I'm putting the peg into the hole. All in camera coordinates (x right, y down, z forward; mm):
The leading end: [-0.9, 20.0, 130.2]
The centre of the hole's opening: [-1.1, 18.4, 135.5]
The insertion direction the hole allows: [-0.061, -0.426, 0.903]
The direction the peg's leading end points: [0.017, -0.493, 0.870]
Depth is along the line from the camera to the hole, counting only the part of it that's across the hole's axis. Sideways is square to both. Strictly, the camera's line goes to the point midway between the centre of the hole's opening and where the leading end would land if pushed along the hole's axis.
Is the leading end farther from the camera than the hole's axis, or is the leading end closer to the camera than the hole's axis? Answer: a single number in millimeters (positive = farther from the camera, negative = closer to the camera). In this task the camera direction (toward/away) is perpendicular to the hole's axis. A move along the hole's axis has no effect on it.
-0.8
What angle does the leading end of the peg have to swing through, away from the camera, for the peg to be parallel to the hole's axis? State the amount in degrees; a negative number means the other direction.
4
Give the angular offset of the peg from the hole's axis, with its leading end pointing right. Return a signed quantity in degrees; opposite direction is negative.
5
